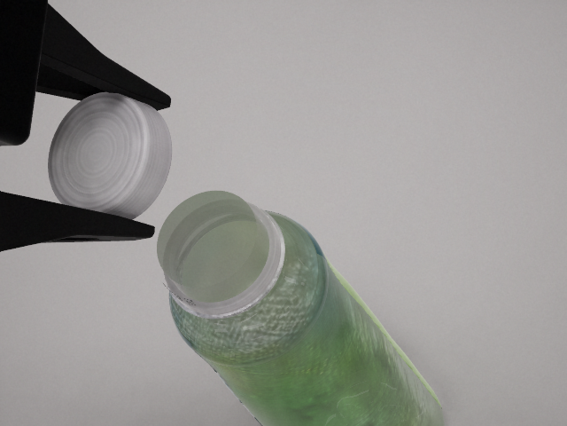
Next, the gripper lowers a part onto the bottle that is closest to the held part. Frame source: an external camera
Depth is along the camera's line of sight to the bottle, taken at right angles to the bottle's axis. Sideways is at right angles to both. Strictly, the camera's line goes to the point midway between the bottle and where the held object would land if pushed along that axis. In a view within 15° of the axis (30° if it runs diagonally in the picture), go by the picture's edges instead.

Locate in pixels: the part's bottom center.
(121, 162)

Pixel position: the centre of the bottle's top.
(206, 238)

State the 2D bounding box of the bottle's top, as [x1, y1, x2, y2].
[156, 190, 257, 287]

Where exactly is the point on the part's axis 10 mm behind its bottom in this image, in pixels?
(101, 154)

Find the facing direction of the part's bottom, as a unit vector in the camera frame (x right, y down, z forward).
[0.56, 0.23, 0.80]

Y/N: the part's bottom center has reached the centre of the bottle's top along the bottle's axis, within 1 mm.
no

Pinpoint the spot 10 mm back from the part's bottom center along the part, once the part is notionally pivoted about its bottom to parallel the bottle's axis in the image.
(108, 147)

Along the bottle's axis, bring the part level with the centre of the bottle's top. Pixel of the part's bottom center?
(156, 203)

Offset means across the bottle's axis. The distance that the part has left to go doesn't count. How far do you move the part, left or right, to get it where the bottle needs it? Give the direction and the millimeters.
4.9 mm right

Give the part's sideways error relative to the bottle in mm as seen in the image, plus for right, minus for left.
-4.9 mm

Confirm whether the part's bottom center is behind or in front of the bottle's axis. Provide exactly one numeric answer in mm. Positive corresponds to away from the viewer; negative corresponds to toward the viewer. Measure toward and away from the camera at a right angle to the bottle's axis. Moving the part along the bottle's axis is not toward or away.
23.2

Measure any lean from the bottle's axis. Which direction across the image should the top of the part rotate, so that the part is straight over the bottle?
Right

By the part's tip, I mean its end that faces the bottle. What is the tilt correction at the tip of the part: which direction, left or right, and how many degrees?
Left, 18°
